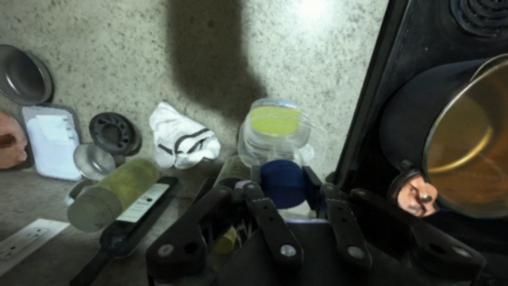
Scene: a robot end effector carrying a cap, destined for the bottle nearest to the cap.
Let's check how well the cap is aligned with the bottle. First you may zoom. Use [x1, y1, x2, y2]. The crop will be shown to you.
[220, 110, 330, 220]
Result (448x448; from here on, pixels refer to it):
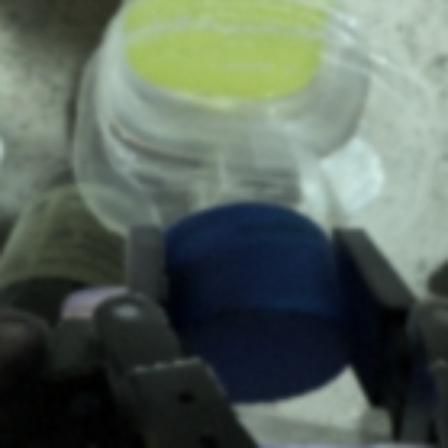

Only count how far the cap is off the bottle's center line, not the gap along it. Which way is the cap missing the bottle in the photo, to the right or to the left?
It's missing it to the left.

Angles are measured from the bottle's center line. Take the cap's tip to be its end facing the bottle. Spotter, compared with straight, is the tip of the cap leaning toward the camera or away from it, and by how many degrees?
Toward the camera, 26°
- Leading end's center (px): (239, 257)
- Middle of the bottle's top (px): (272, 235)
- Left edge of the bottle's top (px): (199, 246)
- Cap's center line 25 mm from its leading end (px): (251, 357)
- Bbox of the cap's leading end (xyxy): [148, 199, 330, 305]
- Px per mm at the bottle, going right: 4.2
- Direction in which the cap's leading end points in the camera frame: [-0.01, -0.71, 0.70]
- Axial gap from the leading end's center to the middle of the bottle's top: 10.3 mm
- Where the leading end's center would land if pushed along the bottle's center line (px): (236, 237)
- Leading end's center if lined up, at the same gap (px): (277, 255)
